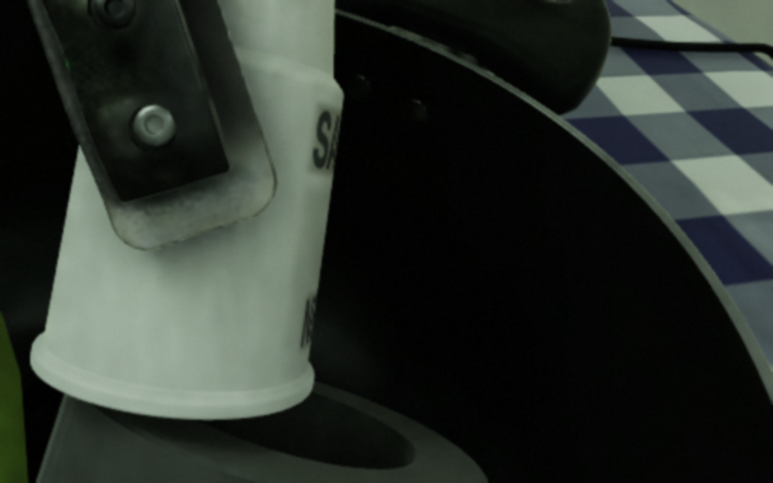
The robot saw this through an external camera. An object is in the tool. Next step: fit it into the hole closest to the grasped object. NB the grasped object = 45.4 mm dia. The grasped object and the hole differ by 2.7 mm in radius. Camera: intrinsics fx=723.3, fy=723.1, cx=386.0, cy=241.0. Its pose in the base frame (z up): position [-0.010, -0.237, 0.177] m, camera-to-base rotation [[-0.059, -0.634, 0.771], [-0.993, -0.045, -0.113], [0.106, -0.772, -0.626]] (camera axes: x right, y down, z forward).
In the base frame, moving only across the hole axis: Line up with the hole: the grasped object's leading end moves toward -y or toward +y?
-y
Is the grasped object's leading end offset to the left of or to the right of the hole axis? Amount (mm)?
left, 21.2 mm
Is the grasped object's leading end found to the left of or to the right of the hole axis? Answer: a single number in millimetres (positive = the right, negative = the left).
-21.2
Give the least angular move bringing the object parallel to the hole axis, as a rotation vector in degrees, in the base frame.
[7, 6, -3]
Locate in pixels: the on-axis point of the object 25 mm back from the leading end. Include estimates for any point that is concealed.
[201, 222]
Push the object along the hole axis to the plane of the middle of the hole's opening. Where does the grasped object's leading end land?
[168, 400]
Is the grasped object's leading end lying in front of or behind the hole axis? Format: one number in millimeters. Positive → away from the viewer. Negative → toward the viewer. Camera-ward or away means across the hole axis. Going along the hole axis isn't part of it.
-13.6
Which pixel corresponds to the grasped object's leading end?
[178, 367]
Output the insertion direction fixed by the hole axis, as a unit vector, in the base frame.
[-0.60, 0.26, -0.75]
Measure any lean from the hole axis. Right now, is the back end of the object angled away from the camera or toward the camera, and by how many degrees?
Toward the camera, 6 degrees
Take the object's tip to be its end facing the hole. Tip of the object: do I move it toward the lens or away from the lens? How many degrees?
Toward the lens, 6°
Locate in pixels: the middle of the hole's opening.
[289, 413]
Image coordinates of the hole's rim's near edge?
[289, 454]
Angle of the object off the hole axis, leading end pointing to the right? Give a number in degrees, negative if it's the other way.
8
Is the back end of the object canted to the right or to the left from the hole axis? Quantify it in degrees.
left, 8°
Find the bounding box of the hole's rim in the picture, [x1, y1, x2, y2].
[156, 369, 415, 469]
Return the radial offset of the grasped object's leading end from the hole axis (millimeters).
25.2 mm
